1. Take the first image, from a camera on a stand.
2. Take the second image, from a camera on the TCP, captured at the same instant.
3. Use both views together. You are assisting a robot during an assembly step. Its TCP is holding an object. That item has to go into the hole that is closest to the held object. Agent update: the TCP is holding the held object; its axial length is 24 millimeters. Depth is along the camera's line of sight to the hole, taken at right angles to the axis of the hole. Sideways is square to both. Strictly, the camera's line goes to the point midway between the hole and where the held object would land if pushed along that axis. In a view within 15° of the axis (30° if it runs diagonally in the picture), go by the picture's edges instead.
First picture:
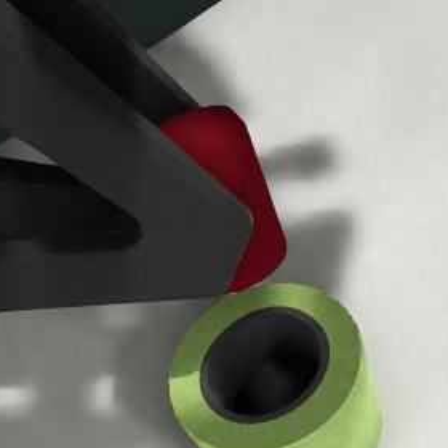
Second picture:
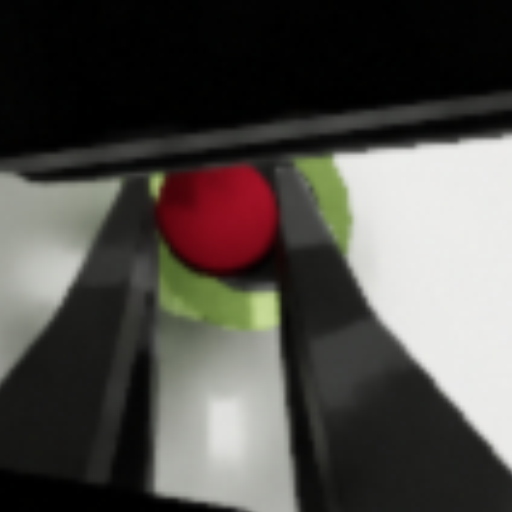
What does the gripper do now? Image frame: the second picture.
Swing the object's tail end 14° to the far side, pivoting on its leading end. Shift the object 11 mm to the far side. Then push it straight in.
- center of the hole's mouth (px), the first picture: [262, 361]
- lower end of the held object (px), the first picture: [237, 262]
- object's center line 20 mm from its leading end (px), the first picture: [195, 153]
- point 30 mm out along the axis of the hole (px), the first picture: [201, 248]
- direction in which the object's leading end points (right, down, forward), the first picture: [0.26, 0.70, 0.67]
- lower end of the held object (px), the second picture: [216, 219]
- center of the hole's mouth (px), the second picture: [253, 222]
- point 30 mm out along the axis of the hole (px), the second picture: [331, 218]
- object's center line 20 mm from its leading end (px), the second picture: [227, 216]
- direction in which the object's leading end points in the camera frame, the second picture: [-0.02, -0.04, 1.00]
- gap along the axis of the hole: 14 mm
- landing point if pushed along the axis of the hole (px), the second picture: [188, 220]
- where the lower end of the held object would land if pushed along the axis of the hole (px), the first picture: [261, 312]
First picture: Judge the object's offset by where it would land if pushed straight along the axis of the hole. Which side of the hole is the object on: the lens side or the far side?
the far side
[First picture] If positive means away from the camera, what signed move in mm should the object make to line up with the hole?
-10 mm
